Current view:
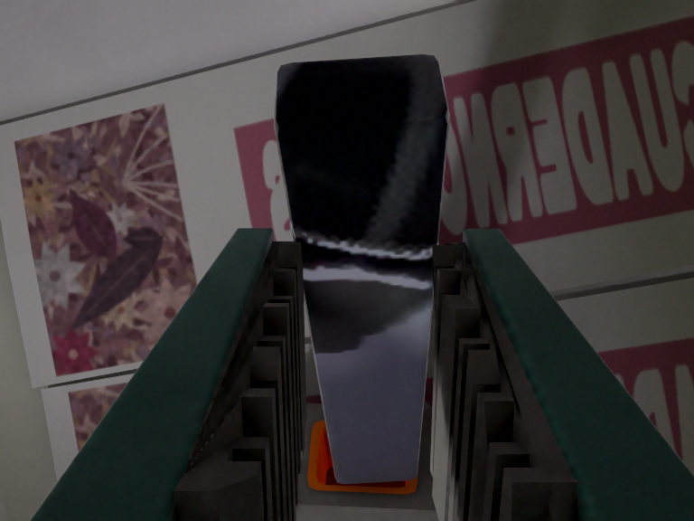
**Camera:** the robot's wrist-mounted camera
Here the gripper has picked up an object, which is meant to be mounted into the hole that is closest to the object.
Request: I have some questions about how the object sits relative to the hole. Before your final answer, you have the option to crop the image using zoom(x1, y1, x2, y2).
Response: zoom(220, 271, 470, 521)
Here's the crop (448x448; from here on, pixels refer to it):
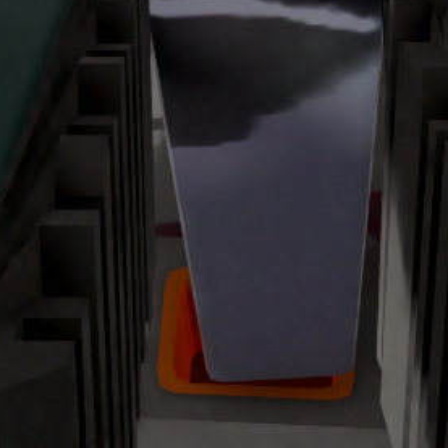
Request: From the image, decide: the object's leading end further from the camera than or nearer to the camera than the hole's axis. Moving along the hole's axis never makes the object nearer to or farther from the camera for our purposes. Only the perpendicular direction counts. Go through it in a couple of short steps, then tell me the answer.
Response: Leading end at x=278, y=336, hole at x=257, y=331
Gap along the axis ≈ 3.1 mm
Pushed straight in, it lands at x=278, y=347
Its miss has a component of 16.4 px nearer to the camera
Scale that way ≈ 8.69 px/mm
Offset = 16.4 / 8.69 = 1.9 mm
Final answer: Nearer
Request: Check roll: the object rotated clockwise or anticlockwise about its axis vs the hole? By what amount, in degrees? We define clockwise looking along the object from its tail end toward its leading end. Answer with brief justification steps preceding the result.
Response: Across its leading end, its midline runs from x=205, y=340 to x=351, y=332
Matched to the hole, that would run from x=205, y=334 to x=351, y=339
So it's rolled about 5° anticlockwise
Final answer: Anticlockwise, 5°
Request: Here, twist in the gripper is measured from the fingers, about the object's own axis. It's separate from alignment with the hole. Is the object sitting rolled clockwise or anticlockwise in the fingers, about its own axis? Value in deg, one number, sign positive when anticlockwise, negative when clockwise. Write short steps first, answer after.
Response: Across its leading end, its midline runs from x=205, y=340 to x=351, y=332
Square in the fingers, that would run from x=205, y=337 to x=351, y=336
So it's rolled about 3° anticlockwise
Final answer: 3
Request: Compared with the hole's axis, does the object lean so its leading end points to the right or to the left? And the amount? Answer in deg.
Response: Right, 1°
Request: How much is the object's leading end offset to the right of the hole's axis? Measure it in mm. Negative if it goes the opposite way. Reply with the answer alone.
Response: 2.3
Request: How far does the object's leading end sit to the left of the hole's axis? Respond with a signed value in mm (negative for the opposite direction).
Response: -2.3
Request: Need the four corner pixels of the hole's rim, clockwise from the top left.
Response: x=180, y=276, x=339, y=282, x=338, y=389, x=171, y=382
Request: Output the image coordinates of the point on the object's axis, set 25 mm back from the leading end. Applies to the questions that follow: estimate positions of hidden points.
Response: x=274, y=236
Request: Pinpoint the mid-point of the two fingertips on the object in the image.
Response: x=265, y=106
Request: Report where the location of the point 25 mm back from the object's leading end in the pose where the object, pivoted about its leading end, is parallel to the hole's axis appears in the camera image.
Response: x=277, y=236
